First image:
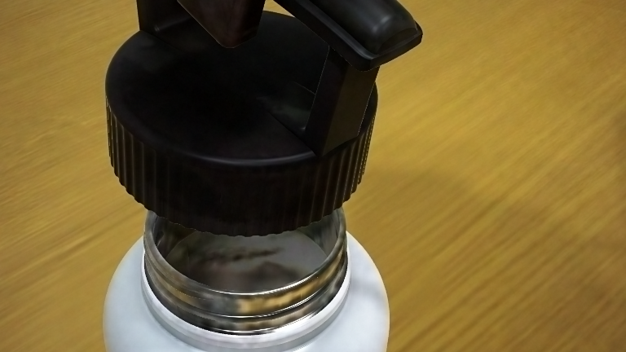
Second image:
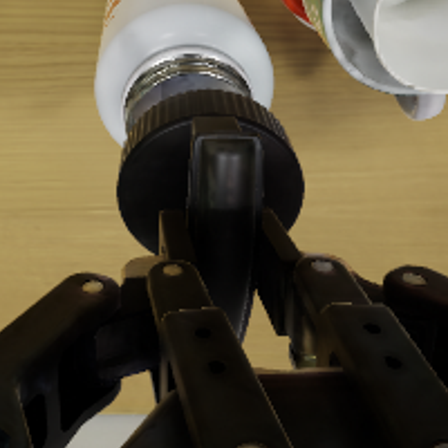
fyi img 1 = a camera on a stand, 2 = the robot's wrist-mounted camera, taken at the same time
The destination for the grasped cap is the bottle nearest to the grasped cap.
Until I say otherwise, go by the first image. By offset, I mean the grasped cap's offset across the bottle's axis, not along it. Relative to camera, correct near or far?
Far

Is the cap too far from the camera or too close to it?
Too close to the camera, by 2.3 mm.

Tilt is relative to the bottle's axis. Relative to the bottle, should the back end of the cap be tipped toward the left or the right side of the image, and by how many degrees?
Toward the left side, 3 degrees

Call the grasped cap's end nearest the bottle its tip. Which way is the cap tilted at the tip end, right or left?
Left

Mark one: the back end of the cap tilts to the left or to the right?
right

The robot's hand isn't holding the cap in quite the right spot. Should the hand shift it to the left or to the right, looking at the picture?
It should shift it to the right.

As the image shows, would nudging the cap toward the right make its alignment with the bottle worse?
No
